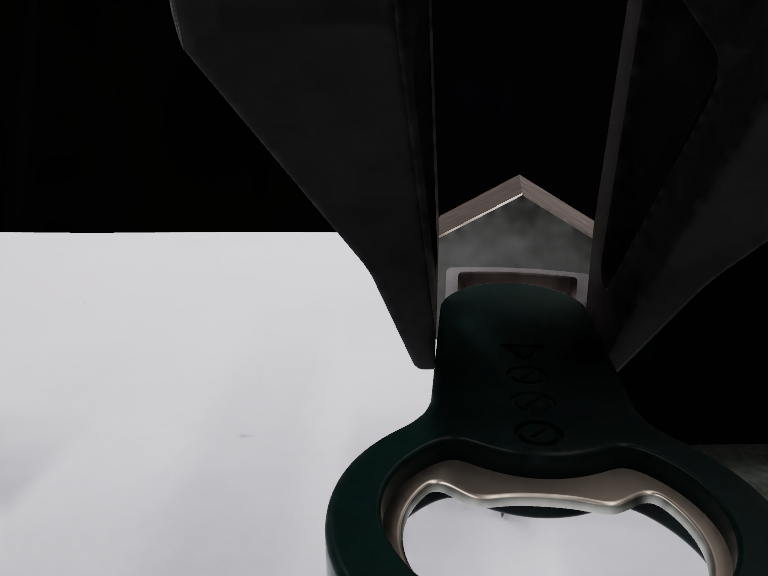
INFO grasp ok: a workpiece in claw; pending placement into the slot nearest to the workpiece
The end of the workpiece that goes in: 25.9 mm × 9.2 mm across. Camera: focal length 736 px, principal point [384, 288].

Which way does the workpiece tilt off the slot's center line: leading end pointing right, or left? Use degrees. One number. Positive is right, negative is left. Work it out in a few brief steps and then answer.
Leading end at [508, 303]
50 mm back along its center line: [528, 433]
If it were straight, that would be at [513, 421]
The difference has a component of 13.8 px right
At about 7.77 px/mm, that's 13.8 / 7.77 = 1.8 mm
Its tail end leans asin(1.8 / 50) = 2° that way, so its leading end points left
Final answer: -2
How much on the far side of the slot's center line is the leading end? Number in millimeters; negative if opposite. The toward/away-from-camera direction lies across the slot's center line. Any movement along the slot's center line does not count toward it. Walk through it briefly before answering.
Leading end at [508, 303], slot at [516, 293]
Gap along the axis ≈ 23.6 mm
Pushed straight in, it lands at [507, 270]
Its miss has a component of 23.1 px towards the camera
Scale that way ≈ 4.25 px/mm
Offset = 23.1 / 4.25 = 5.4 mm
Final answer: -5.4
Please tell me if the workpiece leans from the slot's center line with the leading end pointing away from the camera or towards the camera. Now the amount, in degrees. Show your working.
If it were straight, the workpiece would be seen about 18° from end-on
It's seen about 20° from end-on
Its tail end leans 20 - 18 = 2° away from the camera, so its leading end points towards the camera
Final answer: towards, 2°
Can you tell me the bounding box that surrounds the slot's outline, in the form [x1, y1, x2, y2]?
[456, 269, 578, 317]
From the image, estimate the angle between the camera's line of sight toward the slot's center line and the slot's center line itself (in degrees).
17°
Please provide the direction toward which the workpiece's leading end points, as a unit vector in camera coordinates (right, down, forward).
[0.11, -0.32, 0.94]
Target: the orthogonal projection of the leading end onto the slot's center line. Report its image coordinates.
[518, 328]
